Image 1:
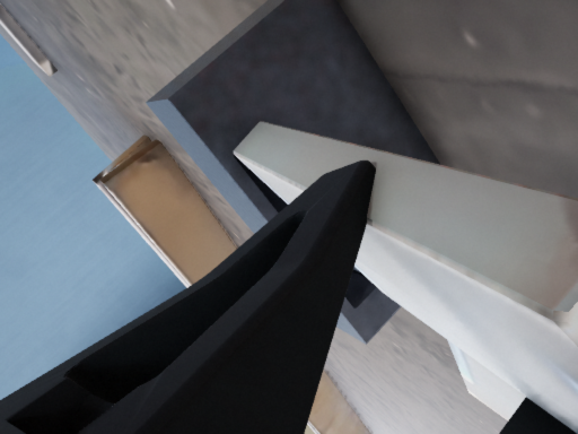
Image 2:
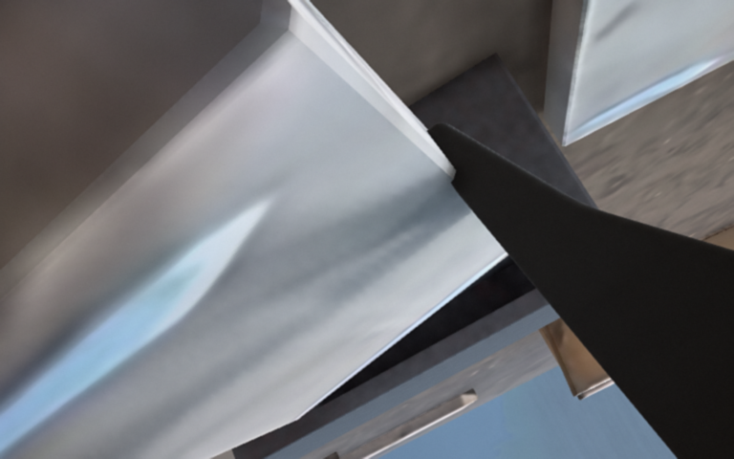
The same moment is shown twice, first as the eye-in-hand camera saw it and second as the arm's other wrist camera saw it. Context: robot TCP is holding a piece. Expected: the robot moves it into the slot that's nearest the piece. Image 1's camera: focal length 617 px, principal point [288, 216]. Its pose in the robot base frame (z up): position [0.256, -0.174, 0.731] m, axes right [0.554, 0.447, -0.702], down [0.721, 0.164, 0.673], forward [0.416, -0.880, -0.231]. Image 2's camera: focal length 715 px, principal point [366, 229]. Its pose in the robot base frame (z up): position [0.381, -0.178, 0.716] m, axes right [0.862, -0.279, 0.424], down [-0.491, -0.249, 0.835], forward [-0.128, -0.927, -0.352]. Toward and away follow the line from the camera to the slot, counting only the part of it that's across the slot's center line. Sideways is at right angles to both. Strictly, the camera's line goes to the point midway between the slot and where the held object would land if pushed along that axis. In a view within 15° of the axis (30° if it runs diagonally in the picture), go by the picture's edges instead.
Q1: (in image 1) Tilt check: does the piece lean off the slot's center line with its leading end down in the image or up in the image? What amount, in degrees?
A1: Up, 6 degrees

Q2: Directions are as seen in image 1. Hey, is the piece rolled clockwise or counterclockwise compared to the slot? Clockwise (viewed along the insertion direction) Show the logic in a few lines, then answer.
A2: Across its leading end, its midline runs from [310, 226] to [338, 195]
Matched to the slot, that would run from [308, 224] to [339, 197]
So it's rolled about 8° counterclockwise
=> Counterclockwise

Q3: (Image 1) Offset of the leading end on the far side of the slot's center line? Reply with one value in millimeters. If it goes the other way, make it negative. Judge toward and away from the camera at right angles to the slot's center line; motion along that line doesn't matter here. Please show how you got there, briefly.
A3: Image 1: leading end at [324, 210], slot at [312, 223]
Image 2: leading end at [390, 312], slot at [423, 317]
Let g be the gap along the axis, d the offset away from image 1's camera, and s the offset downward in image 1
s ≈ -5.5 mm
In image 1 it looks 2.7 mm out along the axis: 0.48 g + 0.88 d + 0.02 s = 2.7
In image 2 it looks 2.5 mm across the axis (down is positive): -1.0 d + 0.07 s = 2.5
Solving: g = 11.1 mm, d = -2.9 mm
=> -2.9

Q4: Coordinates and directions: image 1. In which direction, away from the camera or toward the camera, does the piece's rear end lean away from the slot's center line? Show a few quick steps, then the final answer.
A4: Leading end at [324, 210]
50 mm back along its center line: [386, 244]
If it were straight, that would be at [409, 232]
The difference has a component of 17.0 px toward the camera
At about 2.94 px/mm, that's 17.0 / 2.94 = 5.8 mm
Its rear end leans asin(5.8 / 50) = 7° that way, so its leading end points away from the camera
=> Toward
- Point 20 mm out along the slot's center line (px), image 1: [339, 231]
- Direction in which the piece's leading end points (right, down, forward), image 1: [-0.29, -0.20, 0.94]
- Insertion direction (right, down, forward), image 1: [-0.42, -0.13, 0.90]
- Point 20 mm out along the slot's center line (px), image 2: [403, 308]
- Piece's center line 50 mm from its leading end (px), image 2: [325, 320]
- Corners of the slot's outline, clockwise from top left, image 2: [293, 360], [536, 222], [566, 271], [314, 410]
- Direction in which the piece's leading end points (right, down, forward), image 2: [0.29, 0.08, 0.95]
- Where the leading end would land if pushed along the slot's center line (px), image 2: [401, 317]
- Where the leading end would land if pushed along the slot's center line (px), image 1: [310, 206]
